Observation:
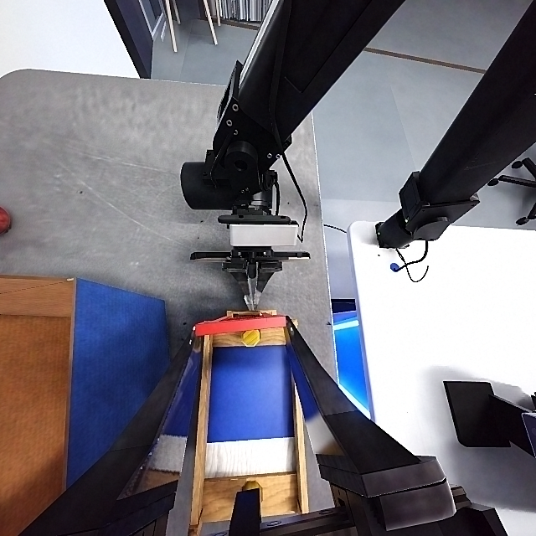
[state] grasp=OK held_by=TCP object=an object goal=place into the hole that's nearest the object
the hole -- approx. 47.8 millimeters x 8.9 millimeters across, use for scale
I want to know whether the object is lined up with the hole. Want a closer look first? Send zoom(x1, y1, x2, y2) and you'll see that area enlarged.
zoom(190, 270, 300, 380)
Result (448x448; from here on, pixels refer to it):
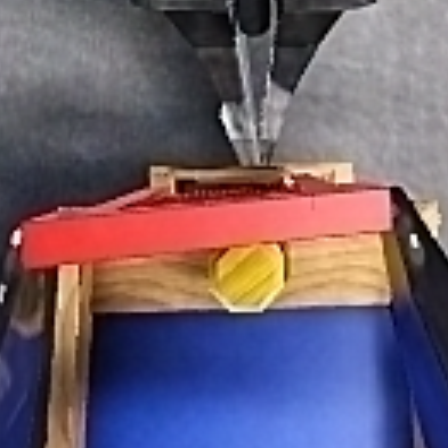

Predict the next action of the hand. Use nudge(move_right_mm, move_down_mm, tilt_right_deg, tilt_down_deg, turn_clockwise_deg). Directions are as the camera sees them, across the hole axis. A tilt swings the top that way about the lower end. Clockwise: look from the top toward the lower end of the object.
nudge(6.4, -1.4, -1, -5, 4)

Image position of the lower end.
[229, 192]

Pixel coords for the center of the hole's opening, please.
[251, 188]

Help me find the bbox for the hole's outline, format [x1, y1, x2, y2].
[168, 169, 333, 207]

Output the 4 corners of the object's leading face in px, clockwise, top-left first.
[152, 191], [303, 176], [304, 193], [153, 207]

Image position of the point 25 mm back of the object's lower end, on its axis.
[226, 197]

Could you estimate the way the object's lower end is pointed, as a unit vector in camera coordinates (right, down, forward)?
[-0.09, 0.21, 0.97]

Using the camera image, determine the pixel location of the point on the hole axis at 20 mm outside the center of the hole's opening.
[250, 185]

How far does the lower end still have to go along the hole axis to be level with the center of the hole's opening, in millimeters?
Can't tell exactly from nearly end-on: about 2 to 26 mm. A look from the side would help.

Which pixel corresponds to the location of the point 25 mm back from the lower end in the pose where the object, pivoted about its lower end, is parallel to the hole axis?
[224, 188]

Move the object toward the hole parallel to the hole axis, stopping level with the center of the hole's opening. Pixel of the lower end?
[230, 193]
